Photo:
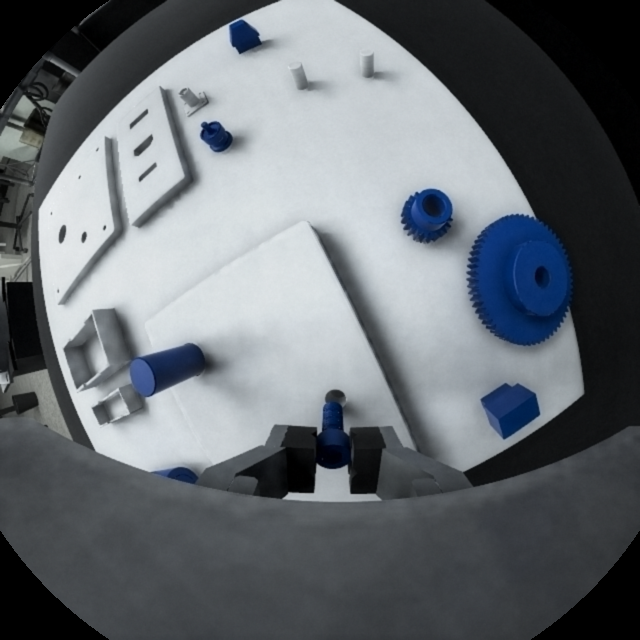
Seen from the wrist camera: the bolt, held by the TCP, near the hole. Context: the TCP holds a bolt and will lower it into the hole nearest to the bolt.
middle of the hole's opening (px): (335, 399)
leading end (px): (332, 408)
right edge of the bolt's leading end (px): (342, 410)
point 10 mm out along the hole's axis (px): (333, 408)
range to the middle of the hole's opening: 11.5 cm
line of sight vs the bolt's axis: 36 deg
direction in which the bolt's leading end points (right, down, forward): [0.04, -0.29, 0.96]
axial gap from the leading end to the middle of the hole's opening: 0.46 cm
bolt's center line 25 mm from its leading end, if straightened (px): (323, 438)
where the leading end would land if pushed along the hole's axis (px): (333, 404)
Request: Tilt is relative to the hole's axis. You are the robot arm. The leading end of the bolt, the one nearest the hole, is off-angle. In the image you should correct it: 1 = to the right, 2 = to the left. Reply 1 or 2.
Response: 1
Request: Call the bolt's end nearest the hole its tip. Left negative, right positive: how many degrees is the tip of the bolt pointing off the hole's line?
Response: -10°
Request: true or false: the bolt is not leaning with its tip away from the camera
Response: true
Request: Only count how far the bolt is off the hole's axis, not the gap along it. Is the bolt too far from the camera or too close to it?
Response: Too far from the camera, by 2.5 mm.
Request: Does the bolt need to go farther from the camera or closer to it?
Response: Closer to the camera, by 2.5 mm.
